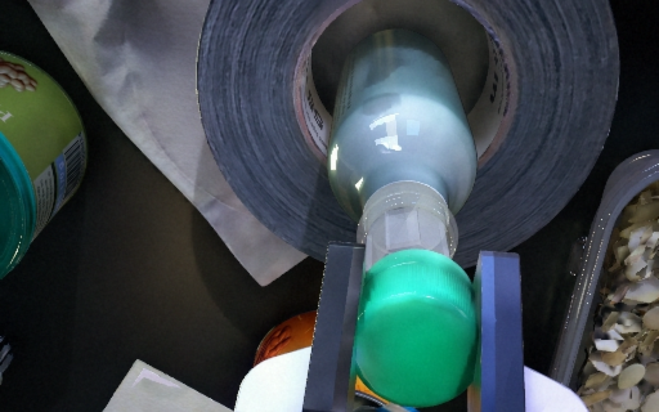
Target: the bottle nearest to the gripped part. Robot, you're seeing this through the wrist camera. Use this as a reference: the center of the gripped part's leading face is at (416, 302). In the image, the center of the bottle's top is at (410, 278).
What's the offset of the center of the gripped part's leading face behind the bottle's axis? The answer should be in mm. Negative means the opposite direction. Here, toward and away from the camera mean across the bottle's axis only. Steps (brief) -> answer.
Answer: Leading end at (416, 302), bottle at (410, 278)
Gap along the axis ≈ 13.3 mm
Pushed straight on, it lands at (413, 270)
Its miss has a component of 7.7 px toward the viewer
Scale that way ≈ 3.7 px/mm
Offset = 7.7 / 3.7 = 2.1 mm
Answer: -2.1

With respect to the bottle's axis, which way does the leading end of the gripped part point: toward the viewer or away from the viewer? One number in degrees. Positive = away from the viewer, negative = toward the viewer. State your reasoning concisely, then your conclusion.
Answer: If it were straight, the gripped part would be seen about 34° from end-on
It's seen about 28° from end-on
Its rear end leans 34 - 28 = 6° toward the viewer, so its leading end points away from the viewer
Answer: 6

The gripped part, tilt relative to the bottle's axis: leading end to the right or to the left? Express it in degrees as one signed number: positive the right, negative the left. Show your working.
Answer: Leading end at (416, 302)
20 mm back along its center line: (415, 352)
If it were straight, that would be at (421, 361)
The difference has a component of 5.1 px to the left
At about 5.29 px/mm, that's 5.1 / 5.29 = 1.0 mm
Its rear end leans asin(1.0 / 20) = 3° that way, so its leading end points to the right
Answer: 3

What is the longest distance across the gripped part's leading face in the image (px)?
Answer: 119 px

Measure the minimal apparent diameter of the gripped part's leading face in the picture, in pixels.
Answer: 104 px

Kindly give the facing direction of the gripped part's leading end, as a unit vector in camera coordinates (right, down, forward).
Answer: [0.12, -0.35, 0.93]
